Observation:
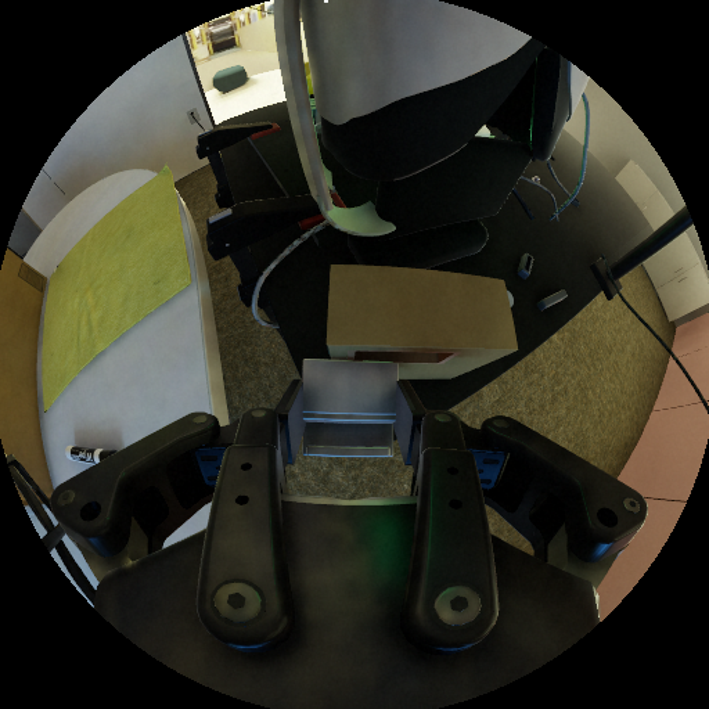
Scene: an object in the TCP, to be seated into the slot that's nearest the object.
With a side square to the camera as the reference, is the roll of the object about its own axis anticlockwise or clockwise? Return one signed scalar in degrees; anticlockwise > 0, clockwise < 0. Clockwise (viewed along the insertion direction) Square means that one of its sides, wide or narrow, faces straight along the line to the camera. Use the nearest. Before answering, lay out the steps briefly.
Across its leading end, its midline runs from (305,364) to (394,367)
Square to the camera, that would run from (305,365) to (395,367)
So it's rolled about 2° clockwise
Answer: -2
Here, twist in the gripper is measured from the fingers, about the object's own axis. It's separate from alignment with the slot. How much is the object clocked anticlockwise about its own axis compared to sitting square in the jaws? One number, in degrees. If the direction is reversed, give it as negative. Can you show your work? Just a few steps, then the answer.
Across its leading end, its midline runs from (305,364) to (394,367)
Square in the fingers, that would run from (305,365) to (395,367)
So it's rolled about 2° clockwise
Answer: -2
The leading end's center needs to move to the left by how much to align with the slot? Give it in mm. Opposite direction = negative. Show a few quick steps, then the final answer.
Leading end at (350,366), slot at (402,357)
Gap along the axis ≈ 2.9 mm
Pushed straight in, it lands at (350,360)
Its miss has a component of 51.9 px to the left
Scale that way ≈ 2.14 px/mm
Offset = 51.9 / 2.14 = 24.3 mm
Answer: -24.3
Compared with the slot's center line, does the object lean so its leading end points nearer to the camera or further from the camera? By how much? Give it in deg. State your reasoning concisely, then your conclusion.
If it were straight, the object would be seen about 78° from end-on
It's seen about 71° from end-on
Its tail end leans 78 - 71 = 7° nearer to the camera, so its leading end points further from the camera
Answer: further, 7°
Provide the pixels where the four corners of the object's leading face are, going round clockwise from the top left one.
(302,357), (399,360), (390,373), (307,371)
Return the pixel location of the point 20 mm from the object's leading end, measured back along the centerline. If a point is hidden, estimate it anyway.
(349,407)
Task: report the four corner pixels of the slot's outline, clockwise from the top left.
(355,350), (454,353), (438,363), (353,361)
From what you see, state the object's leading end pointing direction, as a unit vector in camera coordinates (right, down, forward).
[0.01, -0.93, 0.38]
